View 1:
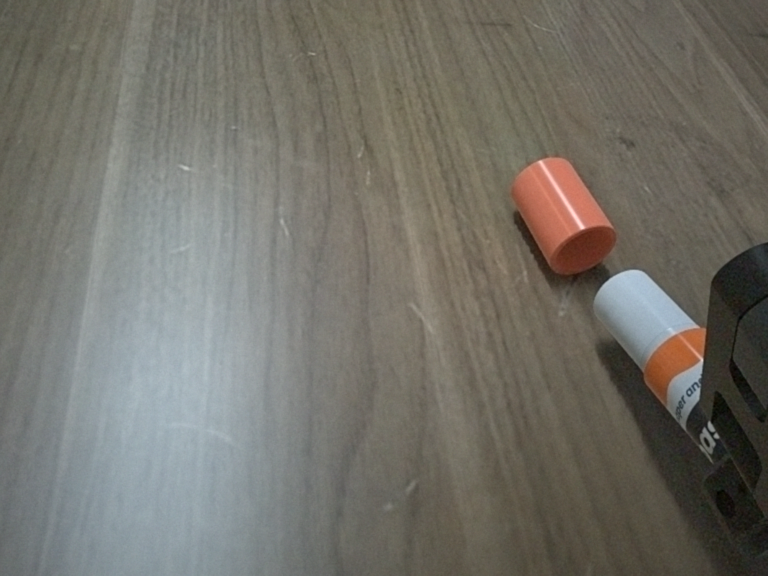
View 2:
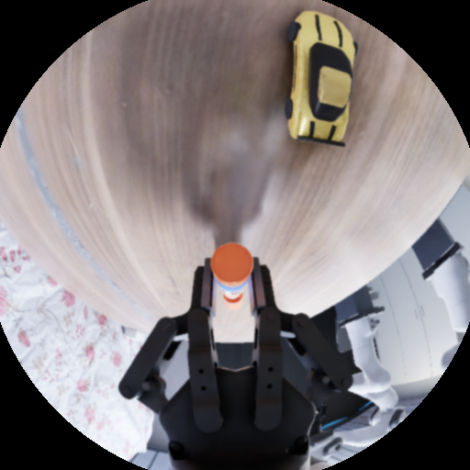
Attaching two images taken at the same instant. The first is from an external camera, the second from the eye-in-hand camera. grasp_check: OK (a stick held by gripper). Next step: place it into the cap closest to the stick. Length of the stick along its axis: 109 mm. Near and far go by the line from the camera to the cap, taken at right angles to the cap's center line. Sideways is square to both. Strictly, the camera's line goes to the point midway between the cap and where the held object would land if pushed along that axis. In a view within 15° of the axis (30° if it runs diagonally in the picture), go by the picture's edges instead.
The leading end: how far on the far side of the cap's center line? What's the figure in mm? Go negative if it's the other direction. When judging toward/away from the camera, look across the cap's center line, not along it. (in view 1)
-2.8
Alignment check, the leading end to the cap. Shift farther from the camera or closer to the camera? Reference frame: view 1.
Farther
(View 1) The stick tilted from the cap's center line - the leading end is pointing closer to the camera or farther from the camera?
Farther
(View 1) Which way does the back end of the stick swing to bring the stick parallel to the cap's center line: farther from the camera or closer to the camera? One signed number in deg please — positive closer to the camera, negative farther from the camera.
-11.9
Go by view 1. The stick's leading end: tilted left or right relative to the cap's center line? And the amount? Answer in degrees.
7.9° left
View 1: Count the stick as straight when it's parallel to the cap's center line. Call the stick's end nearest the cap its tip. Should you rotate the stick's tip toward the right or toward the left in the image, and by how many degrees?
Toward the right, 7.9°
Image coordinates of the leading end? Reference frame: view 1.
[621, 295]
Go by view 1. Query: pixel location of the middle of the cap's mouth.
[583, 251]
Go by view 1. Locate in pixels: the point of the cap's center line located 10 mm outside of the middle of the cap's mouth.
[597, 272]
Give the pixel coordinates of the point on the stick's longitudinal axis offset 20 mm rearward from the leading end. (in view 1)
[656, 334]
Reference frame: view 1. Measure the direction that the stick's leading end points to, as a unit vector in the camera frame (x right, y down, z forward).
[-0.30, -0.58, 0.76]
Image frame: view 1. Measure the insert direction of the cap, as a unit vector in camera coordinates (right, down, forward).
[-0.30, -0.76, 0.58]
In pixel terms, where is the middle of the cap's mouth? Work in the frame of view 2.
[233, 294]
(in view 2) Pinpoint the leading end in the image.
[232, 290]
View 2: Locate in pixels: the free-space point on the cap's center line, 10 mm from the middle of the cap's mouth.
[232, 291]
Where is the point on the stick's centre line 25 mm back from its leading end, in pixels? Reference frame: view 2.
[232, 286]
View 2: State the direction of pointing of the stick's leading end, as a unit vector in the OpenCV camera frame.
[-0.01, 0.45, 0.90]
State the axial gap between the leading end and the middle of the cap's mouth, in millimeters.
23.5
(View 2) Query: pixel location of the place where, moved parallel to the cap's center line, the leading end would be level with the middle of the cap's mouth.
[232, 296]
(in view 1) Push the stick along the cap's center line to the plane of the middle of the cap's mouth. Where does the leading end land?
[588, 243]
